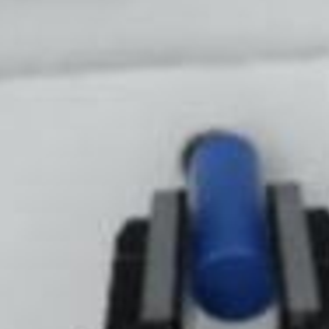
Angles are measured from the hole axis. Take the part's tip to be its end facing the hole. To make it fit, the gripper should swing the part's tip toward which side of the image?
Right

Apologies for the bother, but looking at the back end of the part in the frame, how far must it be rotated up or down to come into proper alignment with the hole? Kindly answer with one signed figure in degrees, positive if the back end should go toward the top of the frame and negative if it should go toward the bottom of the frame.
+27°

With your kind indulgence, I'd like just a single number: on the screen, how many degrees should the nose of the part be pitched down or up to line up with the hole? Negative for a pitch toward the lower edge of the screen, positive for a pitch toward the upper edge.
-27°

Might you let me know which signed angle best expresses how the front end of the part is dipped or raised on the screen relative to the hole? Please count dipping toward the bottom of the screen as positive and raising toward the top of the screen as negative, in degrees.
-27°

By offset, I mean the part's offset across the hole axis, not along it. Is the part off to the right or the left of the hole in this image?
The right

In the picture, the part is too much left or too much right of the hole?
Too much right
